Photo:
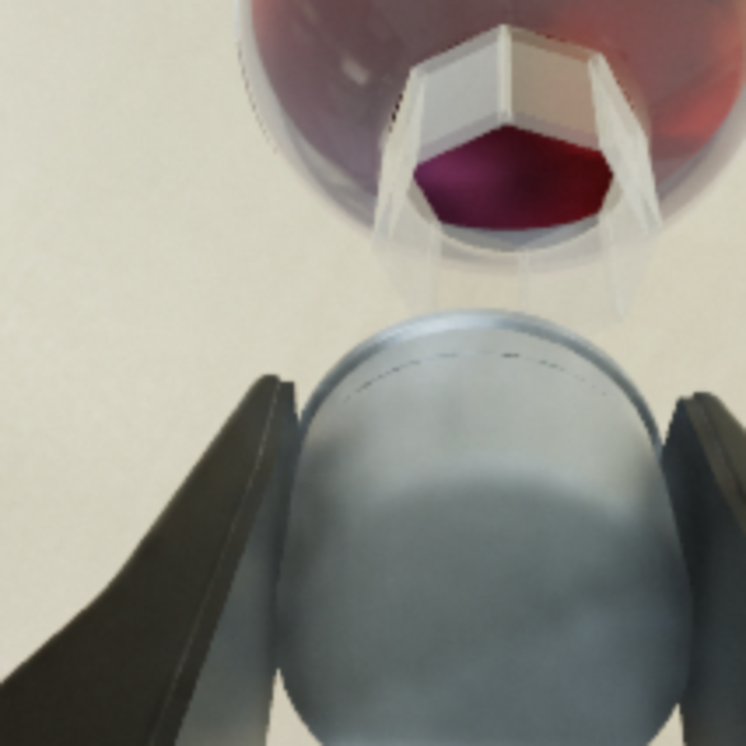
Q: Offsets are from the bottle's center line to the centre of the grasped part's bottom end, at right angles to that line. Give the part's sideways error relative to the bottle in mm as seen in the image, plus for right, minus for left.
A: -4 mm
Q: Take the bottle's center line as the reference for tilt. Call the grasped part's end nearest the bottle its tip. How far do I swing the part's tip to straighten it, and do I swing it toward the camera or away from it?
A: 6°, toward the camera
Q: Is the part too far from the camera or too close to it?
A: Too far from the camera, by 14 mm.
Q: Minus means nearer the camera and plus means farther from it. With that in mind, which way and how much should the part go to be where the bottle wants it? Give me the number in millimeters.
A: -14 mm
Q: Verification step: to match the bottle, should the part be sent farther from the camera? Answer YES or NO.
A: NO
